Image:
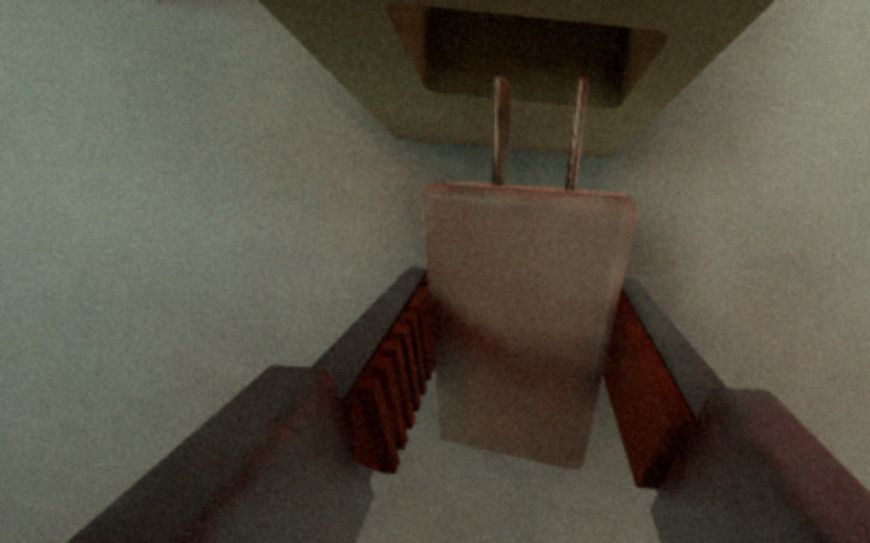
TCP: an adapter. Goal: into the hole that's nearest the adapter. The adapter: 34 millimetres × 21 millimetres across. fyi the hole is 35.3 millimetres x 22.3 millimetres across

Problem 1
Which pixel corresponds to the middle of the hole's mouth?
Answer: (525, 68)

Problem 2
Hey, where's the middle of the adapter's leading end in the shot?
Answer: (542, 79)

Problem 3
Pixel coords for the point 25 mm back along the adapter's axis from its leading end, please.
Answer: (530, 246)

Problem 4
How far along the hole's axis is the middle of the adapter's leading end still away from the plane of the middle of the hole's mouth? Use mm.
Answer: 1.3 mm

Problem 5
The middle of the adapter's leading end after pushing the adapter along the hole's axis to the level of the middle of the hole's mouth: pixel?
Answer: (543, 69)

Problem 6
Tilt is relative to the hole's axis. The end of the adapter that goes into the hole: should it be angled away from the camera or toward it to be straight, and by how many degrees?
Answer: Away from the camera, 12°

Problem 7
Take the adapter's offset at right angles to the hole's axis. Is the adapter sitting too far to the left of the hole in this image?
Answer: No

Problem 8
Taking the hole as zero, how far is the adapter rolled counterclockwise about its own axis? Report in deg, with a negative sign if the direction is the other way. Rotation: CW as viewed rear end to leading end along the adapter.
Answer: +13

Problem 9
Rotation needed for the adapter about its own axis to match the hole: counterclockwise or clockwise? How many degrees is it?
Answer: 13° clockwise

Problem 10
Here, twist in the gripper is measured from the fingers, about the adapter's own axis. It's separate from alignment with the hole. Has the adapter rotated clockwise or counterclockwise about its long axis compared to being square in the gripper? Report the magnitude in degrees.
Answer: 12° counterclockwise

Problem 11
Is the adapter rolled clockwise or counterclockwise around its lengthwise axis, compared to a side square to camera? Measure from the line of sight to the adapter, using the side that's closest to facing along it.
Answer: counterclockwise

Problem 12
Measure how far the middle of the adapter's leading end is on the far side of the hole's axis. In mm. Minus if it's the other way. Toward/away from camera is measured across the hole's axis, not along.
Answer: 0.0

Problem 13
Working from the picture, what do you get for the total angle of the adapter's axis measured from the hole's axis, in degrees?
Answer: 12
